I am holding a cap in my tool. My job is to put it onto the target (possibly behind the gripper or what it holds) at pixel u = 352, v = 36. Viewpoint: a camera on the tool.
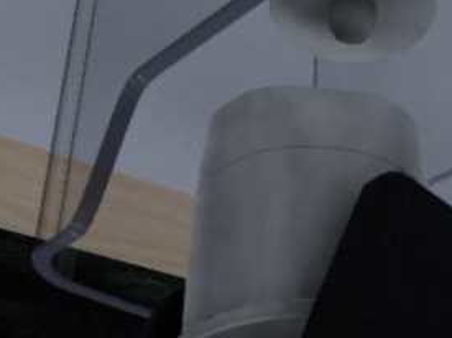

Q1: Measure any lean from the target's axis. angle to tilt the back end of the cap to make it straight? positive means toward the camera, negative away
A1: -6°
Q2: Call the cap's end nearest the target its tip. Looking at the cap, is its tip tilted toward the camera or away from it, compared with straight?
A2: away
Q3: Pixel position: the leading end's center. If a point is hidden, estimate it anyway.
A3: (311, 159)
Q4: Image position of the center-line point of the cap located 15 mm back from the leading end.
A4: (311, 281)
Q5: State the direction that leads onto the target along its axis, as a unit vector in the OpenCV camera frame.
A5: [0.02, -0.91, 0.42]
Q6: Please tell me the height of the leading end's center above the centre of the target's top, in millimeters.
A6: 16.1 mm
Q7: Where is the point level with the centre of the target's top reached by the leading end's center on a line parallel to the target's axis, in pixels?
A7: (315, 38)
